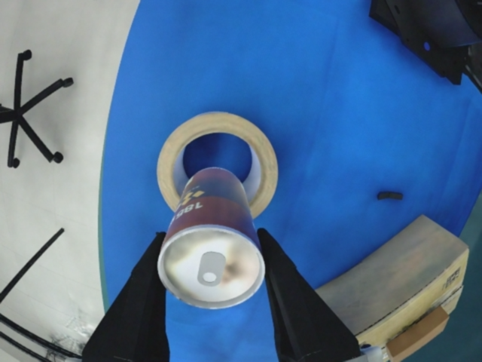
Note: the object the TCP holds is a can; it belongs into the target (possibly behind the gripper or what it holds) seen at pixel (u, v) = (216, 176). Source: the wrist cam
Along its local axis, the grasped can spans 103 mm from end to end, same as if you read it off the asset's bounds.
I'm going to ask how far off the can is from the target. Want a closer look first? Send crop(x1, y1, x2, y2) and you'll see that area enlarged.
crop(60, 82, 340, 362)
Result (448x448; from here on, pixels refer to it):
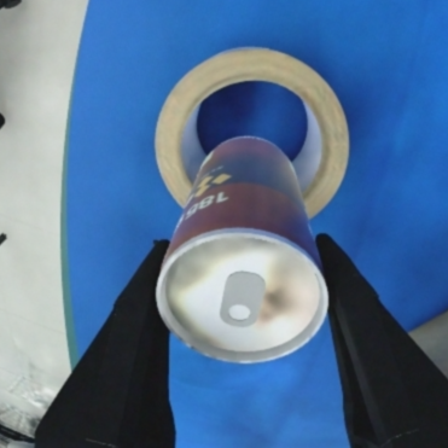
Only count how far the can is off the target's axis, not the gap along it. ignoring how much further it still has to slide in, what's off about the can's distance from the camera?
it's too far
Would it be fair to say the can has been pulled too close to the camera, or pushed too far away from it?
pushed
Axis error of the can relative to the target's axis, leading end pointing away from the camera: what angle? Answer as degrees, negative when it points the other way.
1.1
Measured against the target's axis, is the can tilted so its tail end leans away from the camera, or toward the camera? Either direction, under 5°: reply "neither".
neither
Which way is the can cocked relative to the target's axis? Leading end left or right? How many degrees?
0.4° right
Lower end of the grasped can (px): [247, 181]
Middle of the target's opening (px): [251, 150]
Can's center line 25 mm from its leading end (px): [246, 200]
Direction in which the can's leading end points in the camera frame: [-0.09, -0.30, 0.95]
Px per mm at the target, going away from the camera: 1.8
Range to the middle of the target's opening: 20.0 cm
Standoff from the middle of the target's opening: 4.3 mm
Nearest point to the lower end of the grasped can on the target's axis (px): [251, 152]
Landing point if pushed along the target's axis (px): [247, 178]
